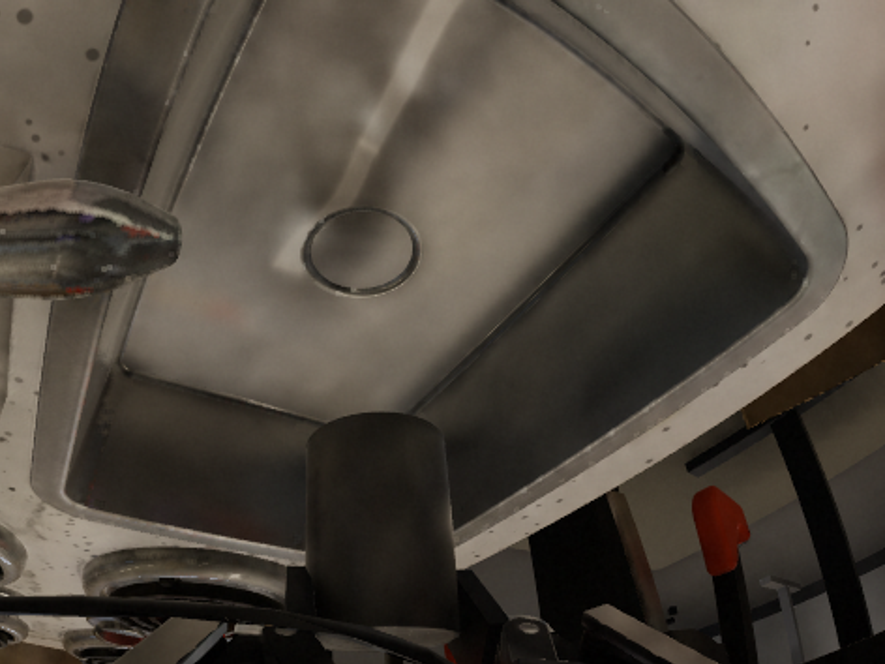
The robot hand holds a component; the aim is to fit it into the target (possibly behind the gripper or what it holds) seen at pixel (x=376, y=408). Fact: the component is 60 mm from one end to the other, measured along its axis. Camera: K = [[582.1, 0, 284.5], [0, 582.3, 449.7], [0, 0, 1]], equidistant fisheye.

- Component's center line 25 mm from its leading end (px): (378, 522)
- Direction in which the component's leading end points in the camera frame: [0.03, -0.88, 0.47]
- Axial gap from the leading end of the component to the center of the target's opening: 0.002 m
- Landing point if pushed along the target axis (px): (375, 443)

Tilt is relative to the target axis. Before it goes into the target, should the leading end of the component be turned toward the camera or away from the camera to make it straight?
away

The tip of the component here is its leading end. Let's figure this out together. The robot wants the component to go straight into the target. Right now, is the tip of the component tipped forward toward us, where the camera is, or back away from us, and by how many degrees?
Forward toward us, 3 degrees.

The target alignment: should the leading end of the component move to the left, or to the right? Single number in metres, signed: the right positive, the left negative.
0.001

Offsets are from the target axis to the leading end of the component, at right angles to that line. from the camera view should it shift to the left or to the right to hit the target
to the right

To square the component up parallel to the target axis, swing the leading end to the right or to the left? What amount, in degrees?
Left, 1°

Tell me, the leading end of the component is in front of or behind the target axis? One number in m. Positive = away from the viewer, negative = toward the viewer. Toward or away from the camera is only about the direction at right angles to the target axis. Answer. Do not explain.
0.019

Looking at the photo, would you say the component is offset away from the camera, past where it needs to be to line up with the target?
Yes
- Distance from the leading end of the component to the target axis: 0.019 m
